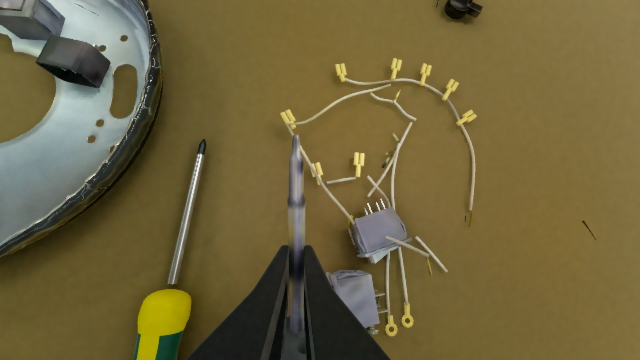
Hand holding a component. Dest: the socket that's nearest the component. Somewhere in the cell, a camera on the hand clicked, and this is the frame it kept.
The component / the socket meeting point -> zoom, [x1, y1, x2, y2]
[240, 260, 340, 360]
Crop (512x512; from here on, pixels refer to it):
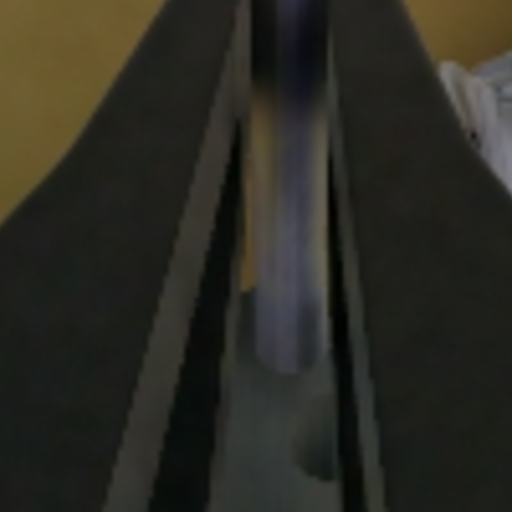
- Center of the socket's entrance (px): [333, 435]

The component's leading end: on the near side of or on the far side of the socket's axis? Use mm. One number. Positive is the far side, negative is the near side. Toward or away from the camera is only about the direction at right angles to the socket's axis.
8.5

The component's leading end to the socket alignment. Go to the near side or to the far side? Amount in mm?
Near side, 8.5 mm
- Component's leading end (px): [292, 346]
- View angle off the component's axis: 39 degrees
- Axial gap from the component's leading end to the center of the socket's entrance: 0.4 mm
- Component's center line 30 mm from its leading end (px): [291, 93]
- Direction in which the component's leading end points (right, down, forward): [-0.03, 0.94, 0.34]
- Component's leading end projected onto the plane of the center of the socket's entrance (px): [292, 350]
